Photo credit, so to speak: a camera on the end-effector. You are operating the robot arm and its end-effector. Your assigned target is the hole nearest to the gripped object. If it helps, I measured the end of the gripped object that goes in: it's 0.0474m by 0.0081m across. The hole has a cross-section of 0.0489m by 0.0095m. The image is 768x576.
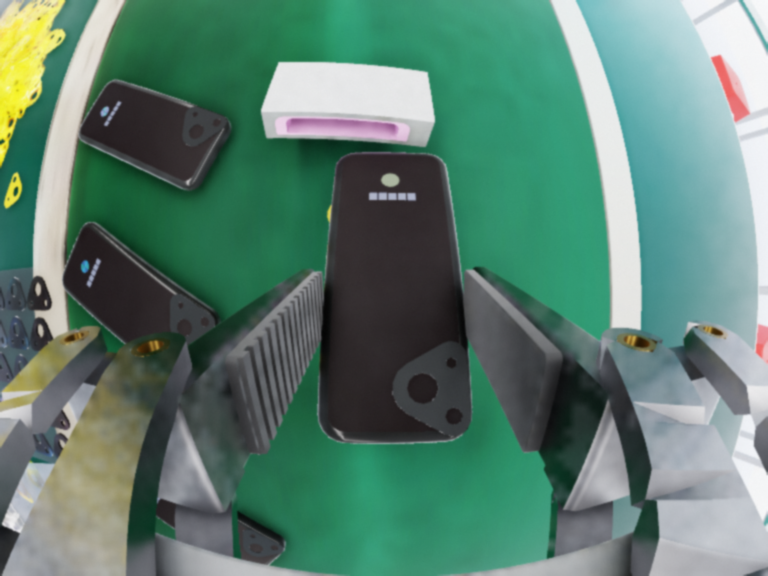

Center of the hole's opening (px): (342, 127)
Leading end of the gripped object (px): (390, 156)
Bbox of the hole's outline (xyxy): [285, 117, 400, 139]
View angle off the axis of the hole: 44°
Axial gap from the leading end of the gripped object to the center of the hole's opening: 8.2 mm
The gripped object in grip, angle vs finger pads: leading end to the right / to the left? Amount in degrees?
0°
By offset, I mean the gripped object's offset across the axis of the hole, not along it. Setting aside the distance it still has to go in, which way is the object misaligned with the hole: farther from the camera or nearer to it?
Farther
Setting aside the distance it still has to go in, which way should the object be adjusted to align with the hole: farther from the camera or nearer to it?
Nearer
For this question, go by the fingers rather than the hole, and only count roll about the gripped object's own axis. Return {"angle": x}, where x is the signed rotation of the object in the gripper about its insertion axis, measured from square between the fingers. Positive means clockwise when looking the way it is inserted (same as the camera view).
{"angle": 2}
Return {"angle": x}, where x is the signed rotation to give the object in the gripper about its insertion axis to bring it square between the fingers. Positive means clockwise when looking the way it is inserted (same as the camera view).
{"angle": -2}
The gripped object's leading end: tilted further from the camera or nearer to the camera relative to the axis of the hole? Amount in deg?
Further, 5°
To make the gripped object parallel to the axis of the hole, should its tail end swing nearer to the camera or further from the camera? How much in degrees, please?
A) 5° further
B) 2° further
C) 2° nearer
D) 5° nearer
A
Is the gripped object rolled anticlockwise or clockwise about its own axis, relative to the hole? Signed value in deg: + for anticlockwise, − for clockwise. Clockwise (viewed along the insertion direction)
7
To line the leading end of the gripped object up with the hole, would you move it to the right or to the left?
Left
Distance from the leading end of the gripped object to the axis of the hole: 23.7 mm
